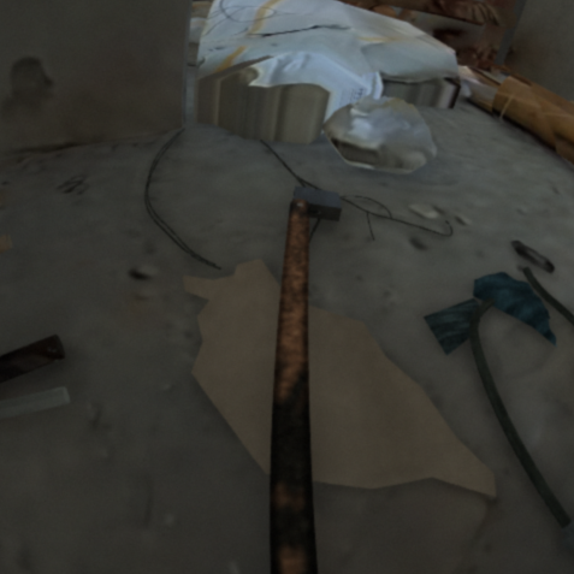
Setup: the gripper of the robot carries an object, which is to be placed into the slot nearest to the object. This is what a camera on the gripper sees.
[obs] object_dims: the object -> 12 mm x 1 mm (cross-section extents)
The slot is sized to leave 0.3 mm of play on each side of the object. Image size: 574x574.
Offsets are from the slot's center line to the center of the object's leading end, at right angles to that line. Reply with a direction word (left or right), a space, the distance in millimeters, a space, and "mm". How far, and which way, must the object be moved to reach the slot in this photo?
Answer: right 5 mm

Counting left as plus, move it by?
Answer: -5 mm

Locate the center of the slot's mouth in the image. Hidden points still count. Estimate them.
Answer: [308, 211]

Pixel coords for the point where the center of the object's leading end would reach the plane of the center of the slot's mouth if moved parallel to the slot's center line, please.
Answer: [300, 198]

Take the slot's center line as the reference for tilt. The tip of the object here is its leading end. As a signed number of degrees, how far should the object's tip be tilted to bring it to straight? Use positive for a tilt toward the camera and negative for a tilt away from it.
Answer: -6.2°

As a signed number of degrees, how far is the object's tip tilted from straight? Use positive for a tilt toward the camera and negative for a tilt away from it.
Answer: +6.2°

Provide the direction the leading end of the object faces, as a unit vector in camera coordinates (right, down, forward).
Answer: [-0.11, -0.57, 0.81]

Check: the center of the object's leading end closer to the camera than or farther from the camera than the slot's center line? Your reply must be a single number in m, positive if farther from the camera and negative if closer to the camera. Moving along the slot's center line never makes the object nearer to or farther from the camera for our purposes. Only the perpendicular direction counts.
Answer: -0.008

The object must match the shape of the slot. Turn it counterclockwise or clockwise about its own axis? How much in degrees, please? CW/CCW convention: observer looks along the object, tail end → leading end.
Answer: clockwise, 2.5°

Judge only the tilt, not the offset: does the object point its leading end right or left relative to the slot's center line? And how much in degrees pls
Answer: right, 1.0°

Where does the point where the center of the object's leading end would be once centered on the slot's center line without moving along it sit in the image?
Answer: [308, 212]

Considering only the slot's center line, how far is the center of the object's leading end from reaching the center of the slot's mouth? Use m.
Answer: 0.002 m

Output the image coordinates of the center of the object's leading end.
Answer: [300, 199]

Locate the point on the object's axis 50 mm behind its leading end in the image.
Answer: [297, 246]

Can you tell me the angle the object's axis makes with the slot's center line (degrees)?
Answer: 6.3°
